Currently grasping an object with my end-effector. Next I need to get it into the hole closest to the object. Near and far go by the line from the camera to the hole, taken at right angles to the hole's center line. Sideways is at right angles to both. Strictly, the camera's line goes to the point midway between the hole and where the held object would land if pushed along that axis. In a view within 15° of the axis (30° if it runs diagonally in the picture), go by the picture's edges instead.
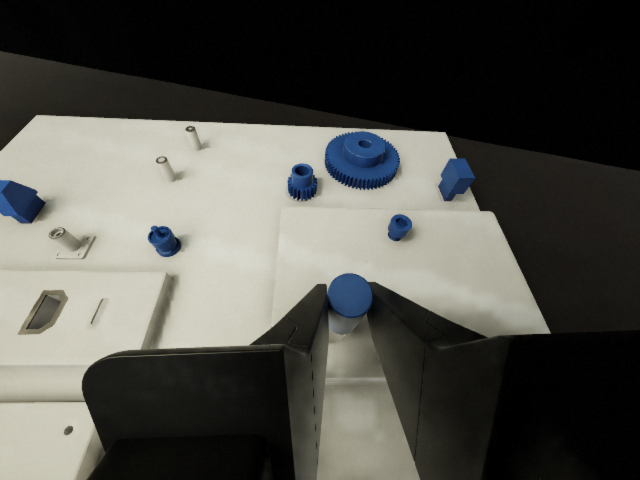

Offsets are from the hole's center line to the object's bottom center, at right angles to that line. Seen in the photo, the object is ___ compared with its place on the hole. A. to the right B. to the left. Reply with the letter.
A
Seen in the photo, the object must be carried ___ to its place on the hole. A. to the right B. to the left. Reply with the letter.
B
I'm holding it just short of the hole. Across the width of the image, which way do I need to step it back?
To the left.
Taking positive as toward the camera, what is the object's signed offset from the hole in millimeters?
-4.8 mm
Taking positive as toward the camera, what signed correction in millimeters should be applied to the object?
+4.8 mm
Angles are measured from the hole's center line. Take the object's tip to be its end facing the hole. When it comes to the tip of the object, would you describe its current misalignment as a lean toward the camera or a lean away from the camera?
Away
